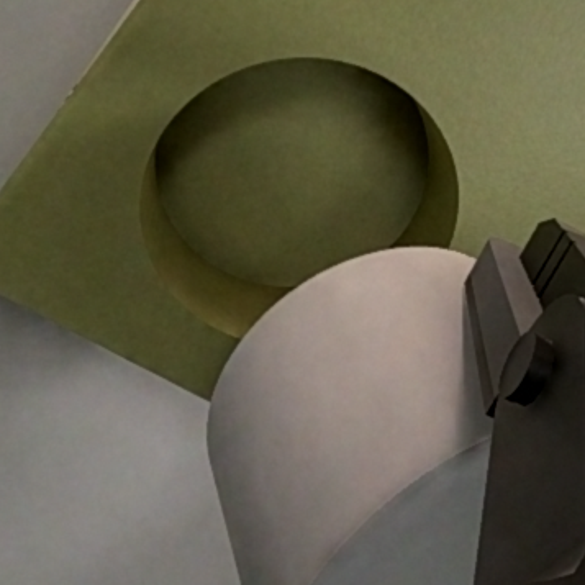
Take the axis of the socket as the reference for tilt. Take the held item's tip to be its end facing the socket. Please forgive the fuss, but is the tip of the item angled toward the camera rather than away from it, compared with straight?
Yes
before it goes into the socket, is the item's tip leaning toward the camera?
yes
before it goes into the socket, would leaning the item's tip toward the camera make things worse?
yes
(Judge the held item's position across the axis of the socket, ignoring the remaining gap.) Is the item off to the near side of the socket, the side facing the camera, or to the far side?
far
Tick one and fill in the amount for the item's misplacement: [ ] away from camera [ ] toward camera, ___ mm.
Away from camera, 22.5 mm
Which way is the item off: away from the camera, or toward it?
away
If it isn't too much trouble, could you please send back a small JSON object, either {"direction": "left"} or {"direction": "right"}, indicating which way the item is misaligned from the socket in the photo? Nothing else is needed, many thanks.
{"direction": "right"}
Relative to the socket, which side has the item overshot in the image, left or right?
Right
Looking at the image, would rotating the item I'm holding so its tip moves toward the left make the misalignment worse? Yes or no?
Yes
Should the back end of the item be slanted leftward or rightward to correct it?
It should be slanted leftward.
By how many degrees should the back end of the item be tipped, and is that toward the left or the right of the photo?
12°, toward the left.
